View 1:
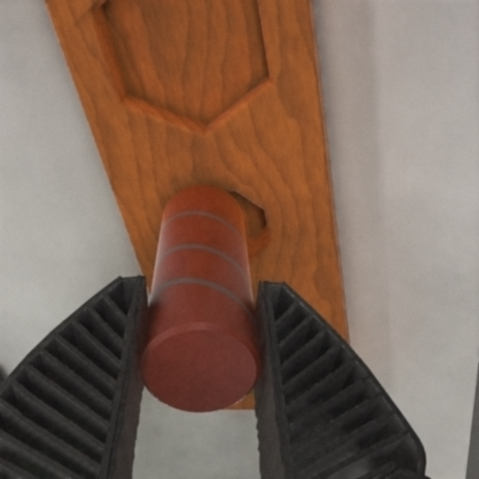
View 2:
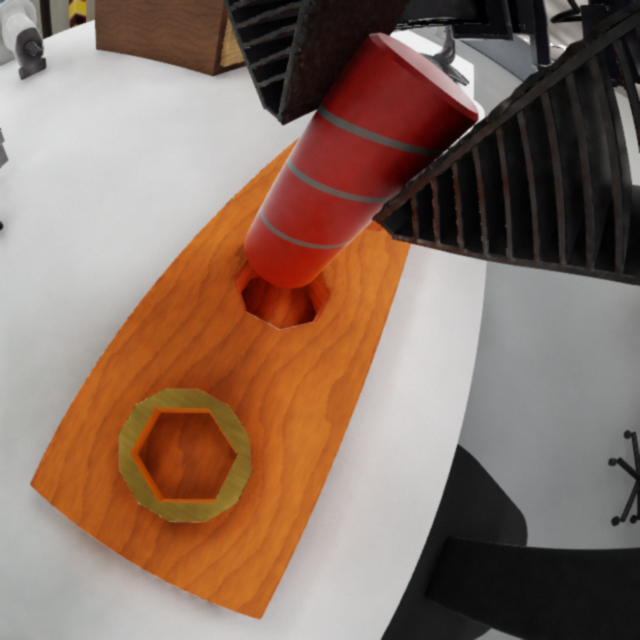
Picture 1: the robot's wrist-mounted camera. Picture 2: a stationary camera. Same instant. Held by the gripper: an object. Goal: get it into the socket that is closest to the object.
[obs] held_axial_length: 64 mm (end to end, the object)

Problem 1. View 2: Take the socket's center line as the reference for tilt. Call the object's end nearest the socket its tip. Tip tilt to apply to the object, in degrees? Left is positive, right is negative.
-12°
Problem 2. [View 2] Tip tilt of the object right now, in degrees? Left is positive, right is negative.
+12°
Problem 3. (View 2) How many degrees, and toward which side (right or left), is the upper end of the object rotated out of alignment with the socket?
12° to the right
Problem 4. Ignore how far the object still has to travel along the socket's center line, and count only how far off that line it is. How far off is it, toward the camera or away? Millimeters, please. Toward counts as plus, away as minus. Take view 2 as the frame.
-7.7 mm
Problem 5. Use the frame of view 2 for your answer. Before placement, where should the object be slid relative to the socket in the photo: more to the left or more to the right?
It should be slid more to the right.
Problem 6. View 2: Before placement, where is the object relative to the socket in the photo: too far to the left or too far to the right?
It's too far to the left.
